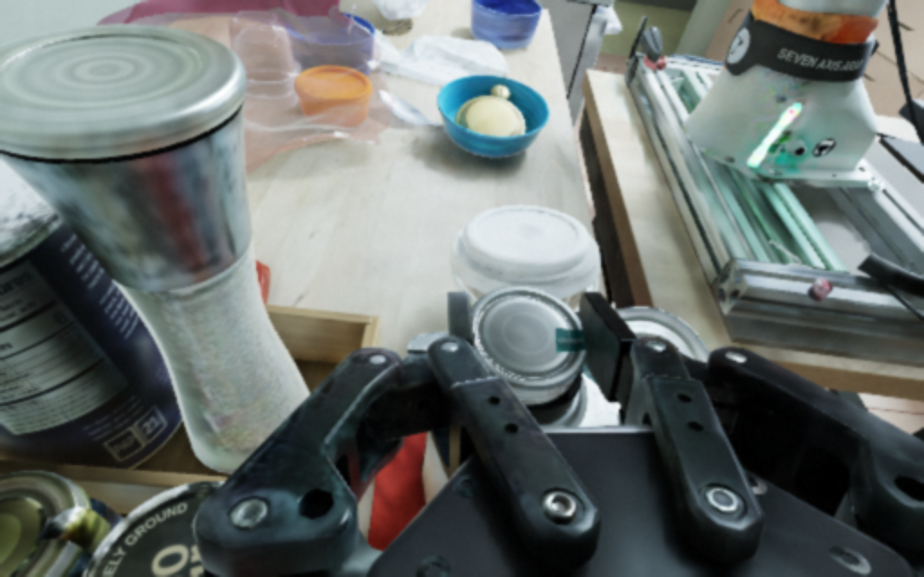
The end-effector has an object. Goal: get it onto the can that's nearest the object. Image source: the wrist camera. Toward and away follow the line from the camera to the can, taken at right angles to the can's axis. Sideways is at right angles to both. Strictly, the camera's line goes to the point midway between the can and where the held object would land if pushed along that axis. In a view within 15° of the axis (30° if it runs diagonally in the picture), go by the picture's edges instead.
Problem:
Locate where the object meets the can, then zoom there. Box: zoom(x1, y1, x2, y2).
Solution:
zoom(410, 270, 650, 510)
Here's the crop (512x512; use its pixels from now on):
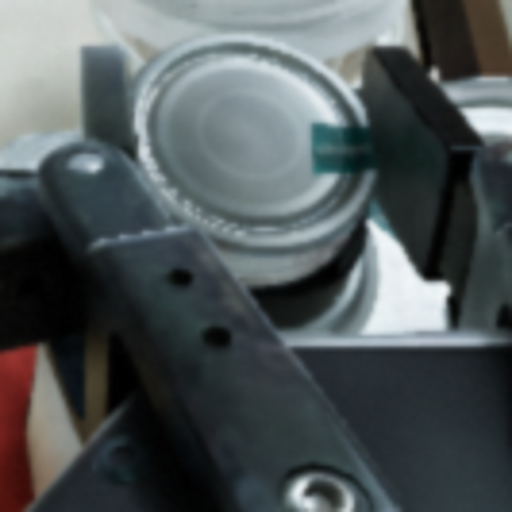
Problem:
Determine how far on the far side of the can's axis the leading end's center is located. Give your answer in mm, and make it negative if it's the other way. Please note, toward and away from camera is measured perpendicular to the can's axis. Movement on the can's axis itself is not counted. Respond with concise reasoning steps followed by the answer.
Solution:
Leading end at (234, 174), can at (260, 197)
Gap along the axis ≈ 3.0 mm
Pushed straight on, it lands at (231, 184)
Its miss has a component of 0.8 px farther from the camera
Scale that way ≈ 4.6 px/mm
Offset = 0.8 / 4.6 = 0.2 mm
Answer: 0.2
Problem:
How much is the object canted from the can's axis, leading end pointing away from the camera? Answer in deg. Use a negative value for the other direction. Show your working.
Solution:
Leading end at (234, 174)
10 mm back along its center line: (246, 142)
If it were straight, that would be at (247, 139)
The difference has a component of 3.0 px closer to the camera
At about 4.67 px/mm, that's 3.0 / 4.67 = 0.6 mm
Its top leans asin(0.6 / 10) = 3° that way, so its leading end points farther from the camera
Answer: 3
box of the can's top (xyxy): [150, 111, 369, 297]
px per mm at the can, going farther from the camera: 4.6
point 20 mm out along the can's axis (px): (289, 126)
